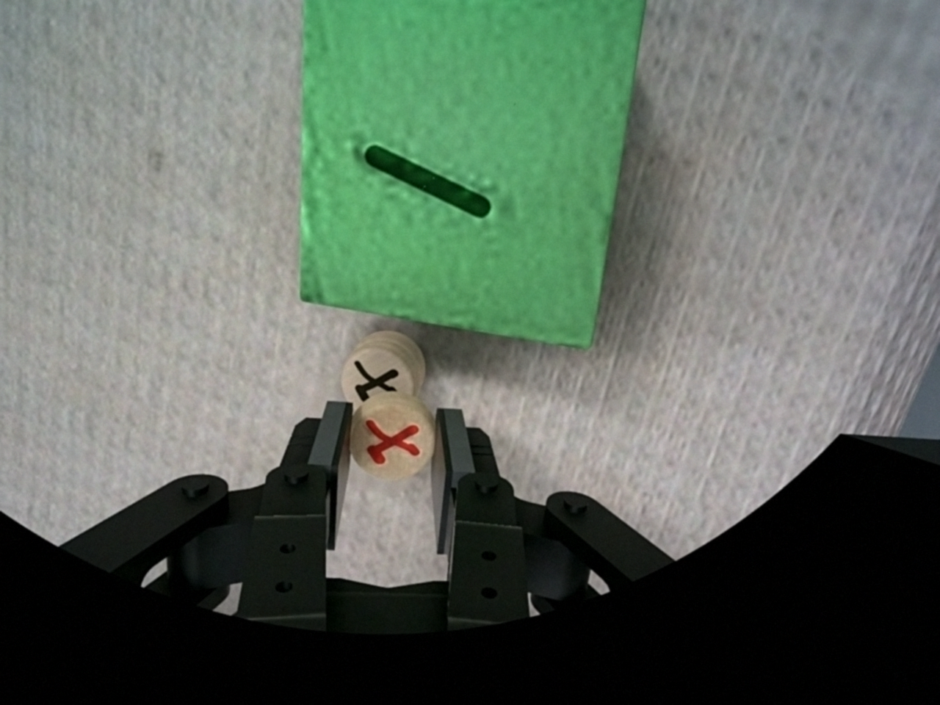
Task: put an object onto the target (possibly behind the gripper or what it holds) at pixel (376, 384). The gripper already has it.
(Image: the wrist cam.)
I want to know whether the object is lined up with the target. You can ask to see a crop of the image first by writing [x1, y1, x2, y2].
[310, 310, 520, 520]
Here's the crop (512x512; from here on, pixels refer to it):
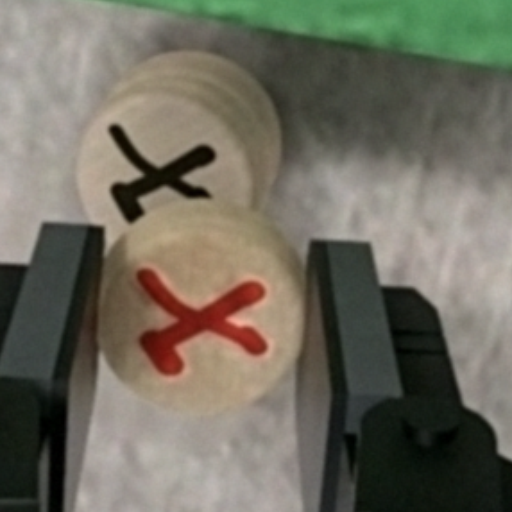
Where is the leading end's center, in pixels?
(203, 287)
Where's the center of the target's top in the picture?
(161, 183)
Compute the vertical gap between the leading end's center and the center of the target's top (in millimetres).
14
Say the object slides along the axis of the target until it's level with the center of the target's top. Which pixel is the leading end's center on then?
(235, 246)
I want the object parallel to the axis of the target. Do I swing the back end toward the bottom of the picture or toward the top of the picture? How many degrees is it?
4 degrees up
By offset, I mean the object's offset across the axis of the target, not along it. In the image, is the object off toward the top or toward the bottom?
Bottom
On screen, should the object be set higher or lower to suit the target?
higher
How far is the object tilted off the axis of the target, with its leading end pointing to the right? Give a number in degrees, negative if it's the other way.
-15
